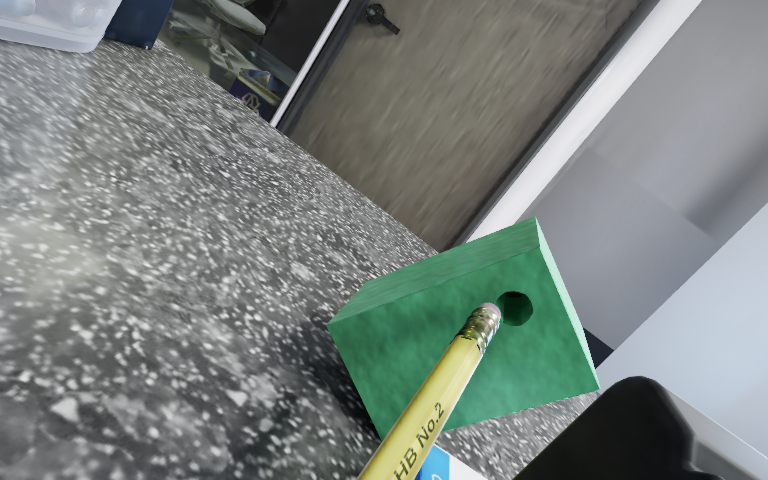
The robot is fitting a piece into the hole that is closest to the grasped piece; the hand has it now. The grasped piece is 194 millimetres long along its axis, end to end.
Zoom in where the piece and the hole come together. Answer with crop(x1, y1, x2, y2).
crop(440, 230, 590, 380)
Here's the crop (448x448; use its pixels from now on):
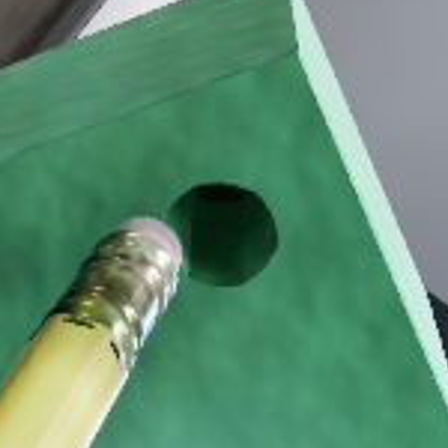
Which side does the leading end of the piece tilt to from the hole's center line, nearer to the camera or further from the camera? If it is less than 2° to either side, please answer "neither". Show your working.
Leading end at [147, 247]
30 mm back along its center line: [33, 429]
If it were straight, that would be at [123, 407]
The difference has a component of 40.1 px further from the camera
At about 13.44 px/mm, that's 40.1 / 13.44 = 3.0 mm
Its rear end leans asin(3.0 / 30) = 6° that way, so its leading end points nearer to the camera
=> Nearer
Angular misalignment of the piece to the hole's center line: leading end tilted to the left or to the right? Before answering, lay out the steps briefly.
Leading end at [147, 247]
30 mm back along its center line: [33, 429]
If it were straight, that would be at [123, 407]
The difference has a component of 88.8 px to the left
At about 14.97 px/mm, that's 88.8 / 14.97 = 5.9 mm
Its rear end leans asin(5.9 / 30) = 11° that way, so its leading end points to the right
=> Right
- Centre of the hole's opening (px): [219, 235]
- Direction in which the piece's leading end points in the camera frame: [0.44, -0.30, 0.85]
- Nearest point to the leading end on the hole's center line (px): [218, 253]
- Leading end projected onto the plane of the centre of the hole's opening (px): [150, 229]
